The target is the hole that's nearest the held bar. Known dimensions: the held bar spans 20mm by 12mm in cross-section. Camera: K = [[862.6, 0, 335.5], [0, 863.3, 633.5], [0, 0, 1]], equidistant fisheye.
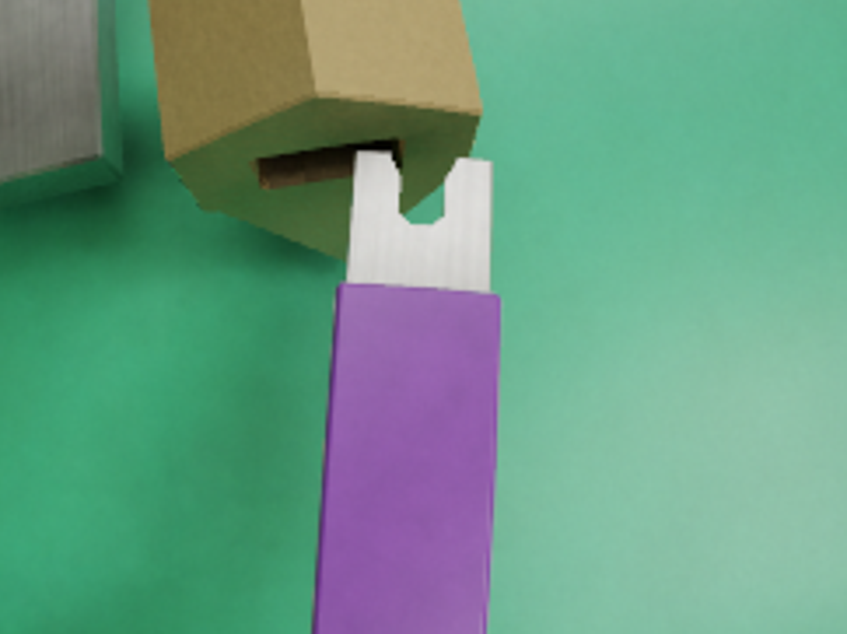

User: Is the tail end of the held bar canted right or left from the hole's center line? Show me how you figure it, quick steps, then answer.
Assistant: Leading end at (423, 161)
50 mm back along its center line: (404, 529)
If it were straight, that would be at (478, 529)
The difference has a component of 74.5 px left
At about 8.01 px/mm, that's 74.5 / 8.01 = 9.3 mm
Its tail end leans asin(9.3 / 50) = 11° that way, so its leading end points right
=> left

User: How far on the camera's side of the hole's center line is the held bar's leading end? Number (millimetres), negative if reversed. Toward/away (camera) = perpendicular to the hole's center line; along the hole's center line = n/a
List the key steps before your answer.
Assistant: Leading end at (423, 161), hole at (329, 164)
Gap along the axis ≈ 5.8 mm
Pushed straight in, it lands at (416, 123)
Its miss has a component of 28.0 px toward the camera
Scale that way ≈ 2.54 px/mm
Offset = 28.0 / 2.54 = 11.0 mm
=> 11.0

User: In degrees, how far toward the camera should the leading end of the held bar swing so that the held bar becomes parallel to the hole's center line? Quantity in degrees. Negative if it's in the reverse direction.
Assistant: 11
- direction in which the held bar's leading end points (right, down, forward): [0.07, -1.00, 0.00]
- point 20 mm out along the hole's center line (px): (348, 290)
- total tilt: 16°
